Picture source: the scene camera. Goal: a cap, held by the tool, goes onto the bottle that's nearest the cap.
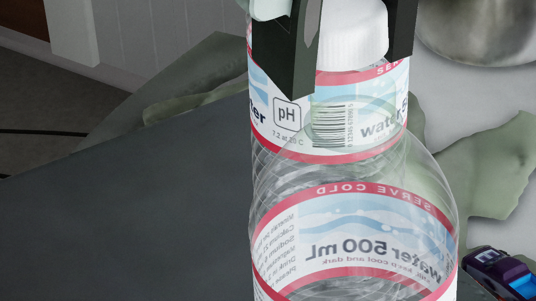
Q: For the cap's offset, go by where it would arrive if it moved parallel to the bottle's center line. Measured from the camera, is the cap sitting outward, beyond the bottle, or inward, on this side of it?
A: Inward
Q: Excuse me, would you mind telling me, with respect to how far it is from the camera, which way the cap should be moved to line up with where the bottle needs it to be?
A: Farther from the camera
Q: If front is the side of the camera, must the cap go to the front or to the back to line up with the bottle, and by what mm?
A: To the back, 1 mm.
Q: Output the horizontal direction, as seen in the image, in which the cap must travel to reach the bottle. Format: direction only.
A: right
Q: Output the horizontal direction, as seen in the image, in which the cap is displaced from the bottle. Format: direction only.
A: left
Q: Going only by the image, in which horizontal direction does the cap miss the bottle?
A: Leftward
